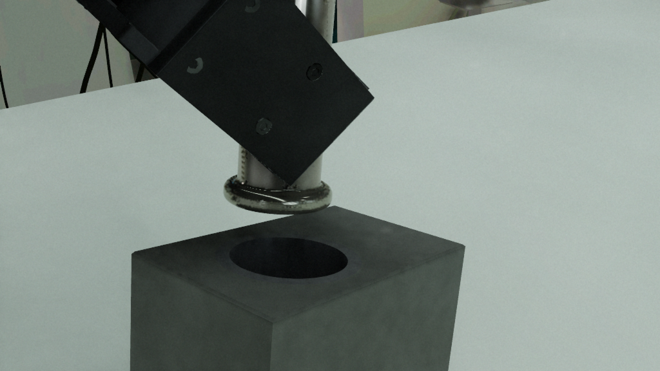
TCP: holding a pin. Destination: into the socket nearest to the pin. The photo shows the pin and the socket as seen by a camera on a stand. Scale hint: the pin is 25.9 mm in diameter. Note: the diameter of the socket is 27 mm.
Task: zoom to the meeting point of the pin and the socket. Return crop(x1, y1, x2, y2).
crop(170, 60, 440, 330)
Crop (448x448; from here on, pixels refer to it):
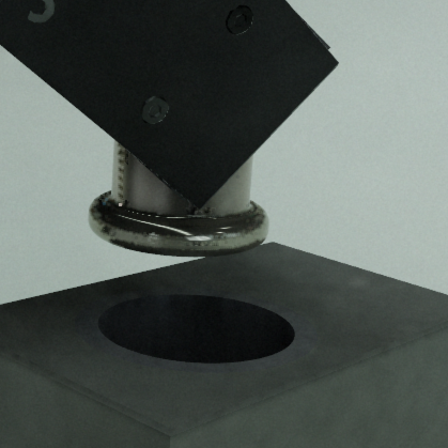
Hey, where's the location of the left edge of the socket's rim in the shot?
(98, 319)
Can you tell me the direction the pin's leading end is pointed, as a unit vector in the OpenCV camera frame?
[-0.08, 0.97, 0.23]
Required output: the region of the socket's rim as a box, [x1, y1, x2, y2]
[97, 294, 294, 363]
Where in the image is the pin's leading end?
(178, 234)
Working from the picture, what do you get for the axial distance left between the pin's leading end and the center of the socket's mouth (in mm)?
10.2 mm
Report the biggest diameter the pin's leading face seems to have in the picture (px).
180 px
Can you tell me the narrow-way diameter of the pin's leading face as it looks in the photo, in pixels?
46 px
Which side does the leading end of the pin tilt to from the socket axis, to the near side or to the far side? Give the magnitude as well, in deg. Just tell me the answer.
0 degrees
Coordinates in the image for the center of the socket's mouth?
(197, 325)
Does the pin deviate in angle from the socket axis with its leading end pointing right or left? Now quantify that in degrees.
0 degrees
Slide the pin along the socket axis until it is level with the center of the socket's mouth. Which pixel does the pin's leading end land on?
(173, 301)
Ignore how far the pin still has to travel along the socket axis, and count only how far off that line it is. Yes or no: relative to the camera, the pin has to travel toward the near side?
Yes
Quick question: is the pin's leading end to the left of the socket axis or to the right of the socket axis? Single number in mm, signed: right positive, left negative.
-3.5
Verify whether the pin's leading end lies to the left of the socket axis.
yes
